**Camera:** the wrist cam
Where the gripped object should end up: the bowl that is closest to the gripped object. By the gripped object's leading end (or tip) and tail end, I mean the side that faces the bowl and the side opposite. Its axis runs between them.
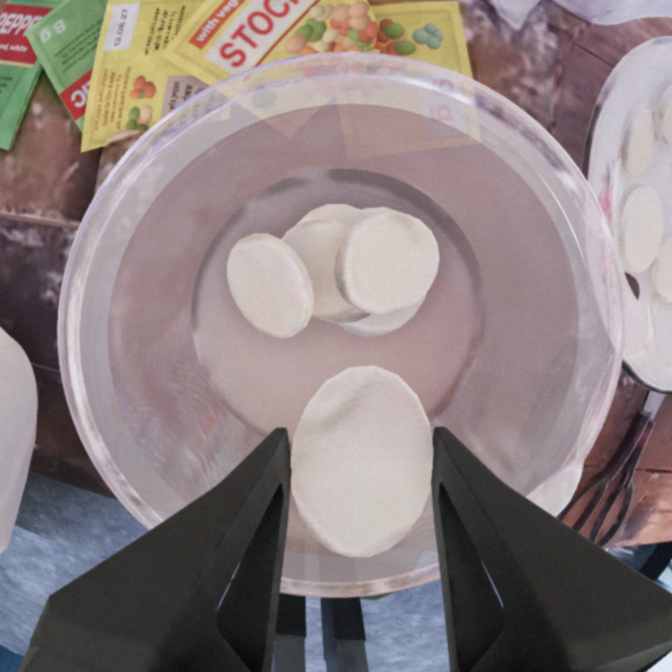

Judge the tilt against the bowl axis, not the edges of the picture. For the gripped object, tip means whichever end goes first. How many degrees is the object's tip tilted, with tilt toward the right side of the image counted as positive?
9.6°
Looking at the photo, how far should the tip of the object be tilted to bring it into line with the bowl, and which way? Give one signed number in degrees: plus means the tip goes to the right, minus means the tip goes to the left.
-9.6°
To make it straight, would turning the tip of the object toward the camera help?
Yes
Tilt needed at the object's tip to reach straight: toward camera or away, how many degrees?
Toward, 6.9°
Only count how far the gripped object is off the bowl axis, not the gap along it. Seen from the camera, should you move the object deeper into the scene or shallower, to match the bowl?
Shallower
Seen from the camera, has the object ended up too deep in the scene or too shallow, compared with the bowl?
Too deep
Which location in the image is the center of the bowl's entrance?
(361, 391)
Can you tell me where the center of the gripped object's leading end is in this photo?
(361, 467)
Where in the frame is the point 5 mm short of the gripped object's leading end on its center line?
(360, 477)
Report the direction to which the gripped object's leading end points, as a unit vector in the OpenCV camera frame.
[0.10, -0.24, 0.97]
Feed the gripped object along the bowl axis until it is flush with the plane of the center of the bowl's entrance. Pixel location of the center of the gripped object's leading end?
(359, 457)
